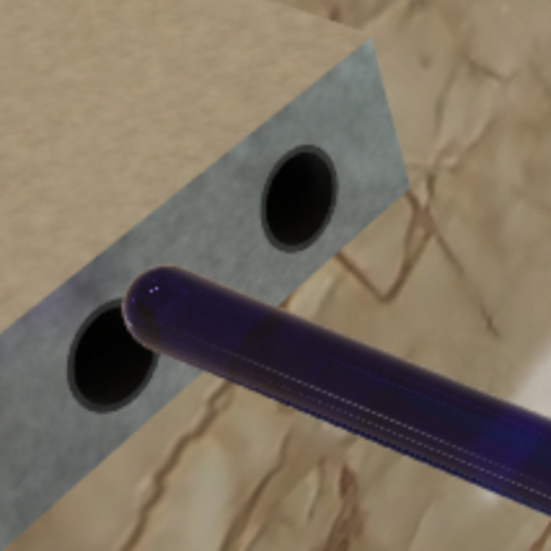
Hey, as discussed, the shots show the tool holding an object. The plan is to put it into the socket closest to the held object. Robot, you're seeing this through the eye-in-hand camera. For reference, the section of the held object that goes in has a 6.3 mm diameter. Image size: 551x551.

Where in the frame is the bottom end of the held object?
(137, 295)

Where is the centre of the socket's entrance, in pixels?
(115, 355)

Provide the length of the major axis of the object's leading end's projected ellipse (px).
76 px

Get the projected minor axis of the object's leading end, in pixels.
55 px

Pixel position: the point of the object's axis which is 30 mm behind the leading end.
(481, 438)

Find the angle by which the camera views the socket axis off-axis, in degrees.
49.0 deg

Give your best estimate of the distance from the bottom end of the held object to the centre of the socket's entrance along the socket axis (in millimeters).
2.3 mm

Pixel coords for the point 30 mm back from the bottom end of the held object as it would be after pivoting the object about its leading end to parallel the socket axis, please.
(482, 430)

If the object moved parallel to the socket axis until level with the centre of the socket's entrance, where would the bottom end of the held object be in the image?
(112, 286)

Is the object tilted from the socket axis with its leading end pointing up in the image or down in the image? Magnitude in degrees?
Up, 1.0 deg

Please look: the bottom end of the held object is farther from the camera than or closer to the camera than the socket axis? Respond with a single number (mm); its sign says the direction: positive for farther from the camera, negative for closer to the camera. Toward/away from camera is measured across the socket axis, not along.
-2.8

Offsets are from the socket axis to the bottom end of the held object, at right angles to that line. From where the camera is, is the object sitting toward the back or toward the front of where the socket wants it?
front

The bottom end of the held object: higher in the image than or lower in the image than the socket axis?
Higher

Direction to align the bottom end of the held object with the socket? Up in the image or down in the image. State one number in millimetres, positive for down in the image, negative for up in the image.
4.7

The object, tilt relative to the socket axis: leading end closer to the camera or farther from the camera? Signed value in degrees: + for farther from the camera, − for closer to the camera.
-0.6

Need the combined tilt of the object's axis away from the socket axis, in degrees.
1.2 deg
